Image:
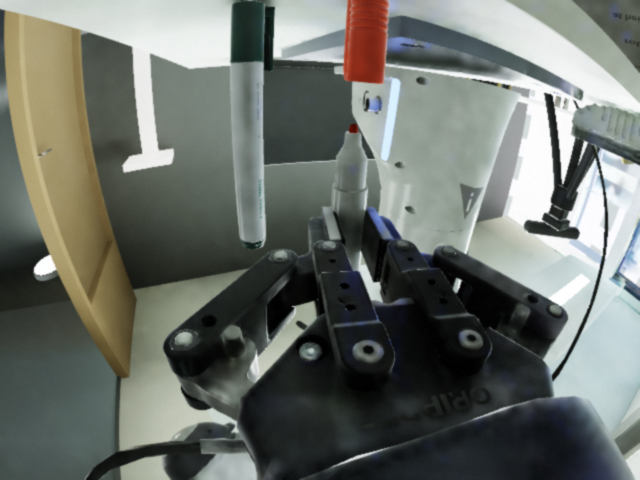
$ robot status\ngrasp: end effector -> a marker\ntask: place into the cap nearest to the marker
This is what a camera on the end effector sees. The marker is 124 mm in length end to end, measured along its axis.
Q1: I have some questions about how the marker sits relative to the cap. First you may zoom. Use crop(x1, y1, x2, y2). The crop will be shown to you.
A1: crop(270, 40, 420, 190)
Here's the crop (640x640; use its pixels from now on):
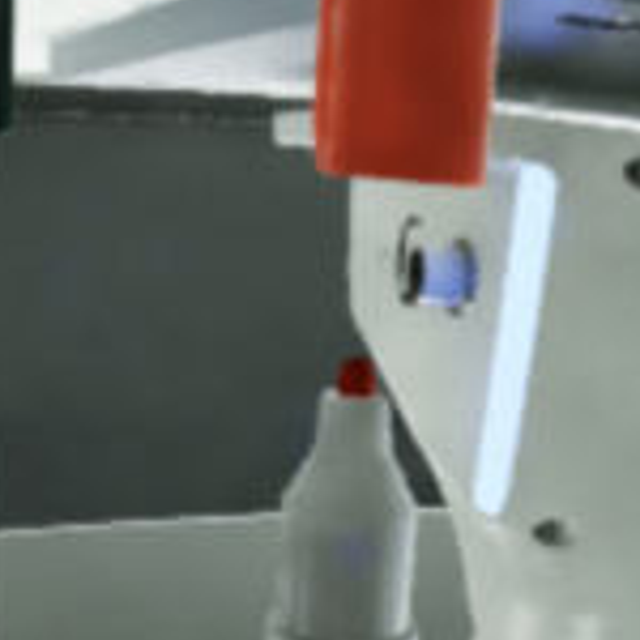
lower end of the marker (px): (357, 357)
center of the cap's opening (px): (403, 179)
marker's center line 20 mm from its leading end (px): (347, 536)
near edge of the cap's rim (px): (404, 180)
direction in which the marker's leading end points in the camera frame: [0.02, -0.85, -0.53]
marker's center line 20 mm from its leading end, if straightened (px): (345, 538)
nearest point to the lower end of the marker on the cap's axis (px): (392, 356)
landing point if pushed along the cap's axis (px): (368, 177)

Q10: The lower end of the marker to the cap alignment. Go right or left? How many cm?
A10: 0.36 cm right

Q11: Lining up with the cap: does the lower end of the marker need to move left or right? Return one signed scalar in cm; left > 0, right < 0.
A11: -0.36
